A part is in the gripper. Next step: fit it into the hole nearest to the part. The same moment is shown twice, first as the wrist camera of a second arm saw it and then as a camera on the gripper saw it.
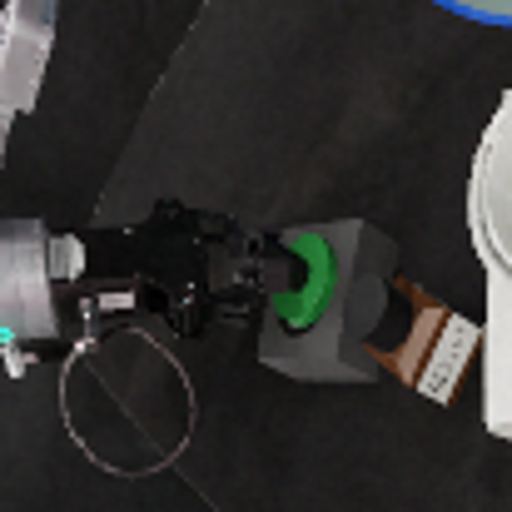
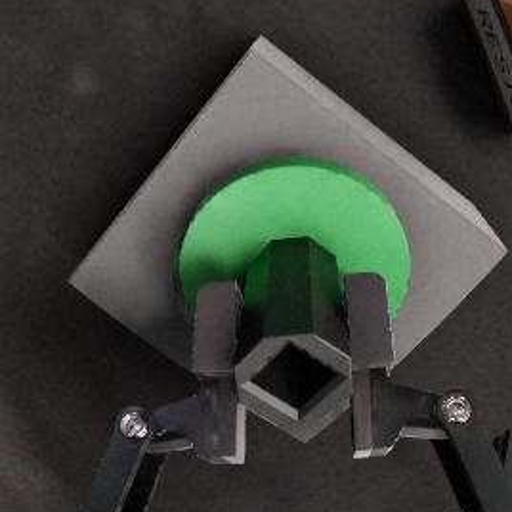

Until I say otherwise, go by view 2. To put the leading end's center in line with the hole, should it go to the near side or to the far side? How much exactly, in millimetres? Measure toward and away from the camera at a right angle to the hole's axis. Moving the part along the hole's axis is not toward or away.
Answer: 9.3 mm to the far side

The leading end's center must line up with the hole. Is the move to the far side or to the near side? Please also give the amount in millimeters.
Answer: 9.3 mm to the far side
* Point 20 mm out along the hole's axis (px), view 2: [277, 326]
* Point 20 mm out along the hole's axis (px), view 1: [280, 276]
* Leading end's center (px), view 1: [309, 282]
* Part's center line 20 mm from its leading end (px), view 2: [294, 302]
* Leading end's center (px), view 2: [294, 261]
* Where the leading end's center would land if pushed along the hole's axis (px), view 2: [294, 253]
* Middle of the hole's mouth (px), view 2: [281, 285]

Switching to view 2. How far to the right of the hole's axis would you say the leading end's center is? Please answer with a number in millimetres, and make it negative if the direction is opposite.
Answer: 2.9
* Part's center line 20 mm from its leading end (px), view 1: [285, 267]
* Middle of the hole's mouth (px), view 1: [303, 291]
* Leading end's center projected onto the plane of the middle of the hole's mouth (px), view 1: [313, 285]

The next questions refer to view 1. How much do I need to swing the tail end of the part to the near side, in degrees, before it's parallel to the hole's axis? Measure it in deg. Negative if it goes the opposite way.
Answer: -0.5

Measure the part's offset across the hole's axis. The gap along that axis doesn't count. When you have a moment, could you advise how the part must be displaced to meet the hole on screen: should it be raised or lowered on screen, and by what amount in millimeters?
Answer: Lowered, 6.2 mm

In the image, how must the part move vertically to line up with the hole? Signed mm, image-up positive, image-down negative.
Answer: -6.2 mm
